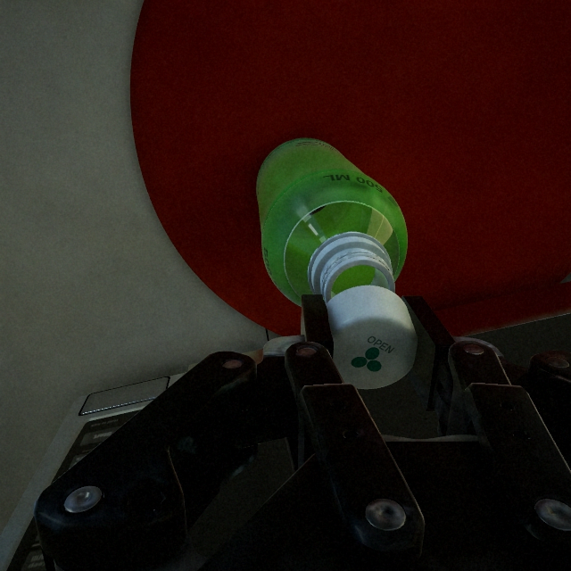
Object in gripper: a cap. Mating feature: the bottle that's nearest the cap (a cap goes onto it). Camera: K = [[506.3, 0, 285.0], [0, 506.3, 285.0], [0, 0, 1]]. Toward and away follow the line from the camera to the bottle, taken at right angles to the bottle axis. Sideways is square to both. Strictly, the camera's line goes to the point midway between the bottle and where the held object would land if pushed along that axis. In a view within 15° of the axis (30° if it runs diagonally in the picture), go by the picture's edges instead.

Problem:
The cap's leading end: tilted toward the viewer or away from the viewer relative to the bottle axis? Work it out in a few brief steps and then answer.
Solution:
Leading end at [363, 321]
10 mm back along its center line: [367, 340]
If it were straight, that would be at [369, 335]
The difference has a component of 3.8 px away from the viewer
At about 2.77 px/mm, that's 3.8 / 2.77 = 1.4 mm
Its tail end leans asin(1.4 / 10) = 8° that way, so its leading end points toward the viewer
Answer: toward
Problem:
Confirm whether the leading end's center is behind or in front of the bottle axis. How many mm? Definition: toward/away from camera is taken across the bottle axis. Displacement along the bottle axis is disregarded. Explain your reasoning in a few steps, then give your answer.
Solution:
Leading end at [363, 321], bottle at [360, 293]
Gap along the axis ≈ 10.9 mm
Pushed straight on, it lands at [356, 308]
Its miss has a component of 11.7 px away from the viewer
Scale that way ≈ 2.56 px/mm
Offset = 11.7 / 2.56 = 4.6 mm
Answer: 4.6 mm behind
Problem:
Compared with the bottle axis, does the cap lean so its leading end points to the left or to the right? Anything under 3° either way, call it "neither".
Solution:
right
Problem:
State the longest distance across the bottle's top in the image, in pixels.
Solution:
72
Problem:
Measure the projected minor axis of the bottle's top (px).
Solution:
64
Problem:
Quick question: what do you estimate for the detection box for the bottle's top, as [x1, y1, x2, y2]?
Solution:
[325, 260, 395, 325]
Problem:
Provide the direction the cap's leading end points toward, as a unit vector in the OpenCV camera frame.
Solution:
[-0.01, -0.53, 0.85]
